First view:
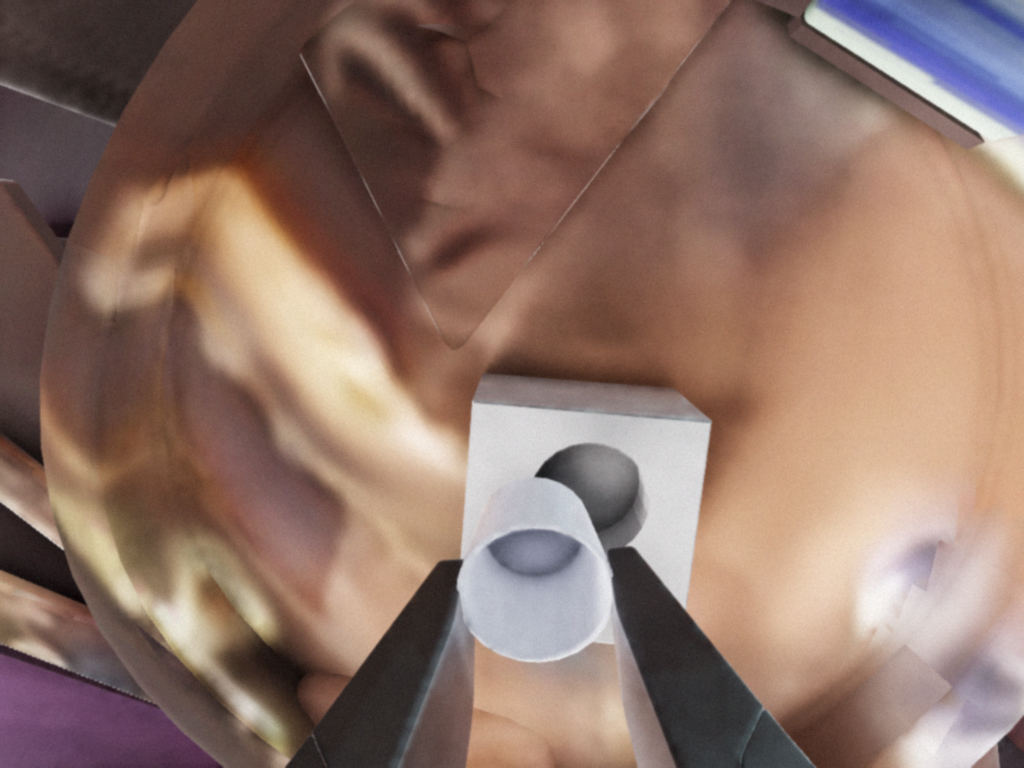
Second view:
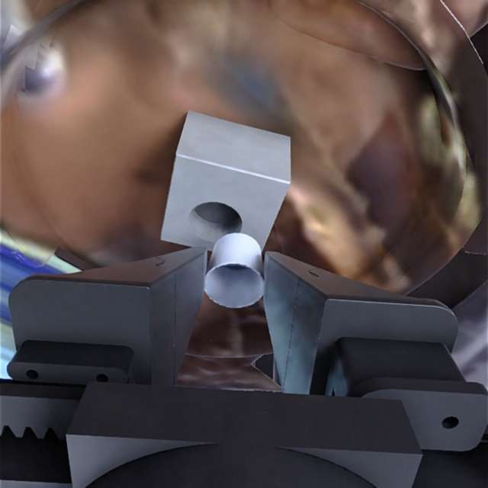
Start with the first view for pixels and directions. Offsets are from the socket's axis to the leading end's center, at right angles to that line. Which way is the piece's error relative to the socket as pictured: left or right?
Left
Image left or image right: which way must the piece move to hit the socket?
Image right
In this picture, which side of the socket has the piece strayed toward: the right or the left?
It has strayed toward the left.
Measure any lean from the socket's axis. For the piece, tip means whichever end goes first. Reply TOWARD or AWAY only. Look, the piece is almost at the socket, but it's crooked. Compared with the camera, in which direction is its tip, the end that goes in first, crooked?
TOWARD
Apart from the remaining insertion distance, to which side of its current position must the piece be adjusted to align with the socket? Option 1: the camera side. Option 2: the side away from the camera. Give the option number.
2
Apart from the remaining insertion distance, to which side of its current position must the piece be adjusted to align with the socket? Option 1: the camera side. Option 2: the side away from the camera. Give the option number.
2
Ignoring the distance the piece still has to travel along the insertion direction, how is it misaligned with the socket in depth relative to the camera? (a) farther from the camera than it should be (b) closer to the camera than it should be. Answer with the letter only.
b
